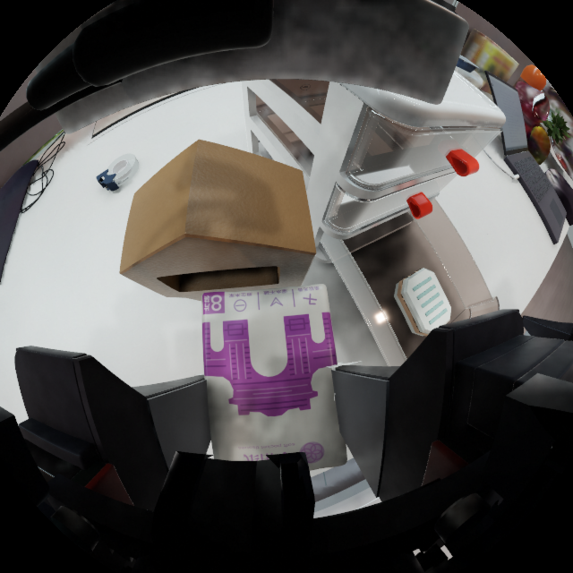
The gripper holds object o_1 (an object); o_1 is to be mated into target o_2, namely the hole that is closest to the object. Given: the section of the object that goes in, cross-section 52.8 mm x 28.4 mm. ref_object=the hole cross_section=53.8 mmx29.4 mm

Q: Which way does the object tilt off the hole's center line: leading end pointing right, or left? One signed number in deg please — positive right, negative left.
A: 1
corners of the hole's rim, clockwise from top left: (153, 277), (280, 264), (279, 284), (179, 292)
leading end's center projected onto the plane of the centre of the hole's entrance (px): (263, 279)
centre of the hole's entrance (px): (220, 280)
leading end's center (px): (264, 296)
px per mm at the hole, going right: 2.2
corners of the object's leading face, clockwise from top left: (200, 291), (326, 281), (316, 299), (216, 308)
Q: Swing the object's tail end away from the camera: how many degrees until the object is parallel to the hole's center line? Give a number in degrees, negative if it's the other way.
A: 6
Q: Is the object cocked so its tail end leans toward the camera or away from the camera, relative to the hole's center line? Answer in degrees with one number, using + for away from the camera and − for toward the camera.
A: -6
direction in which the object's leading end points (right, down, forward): [-0.10, -0.94, 0.33]
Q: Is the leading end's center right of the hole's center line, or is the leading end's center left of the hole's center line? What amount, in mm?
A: right, 19.5 mm
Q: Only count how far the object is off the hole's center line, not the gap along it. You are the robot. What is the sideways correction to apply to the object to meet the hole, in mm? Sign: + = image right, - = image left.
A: -19.5 mm
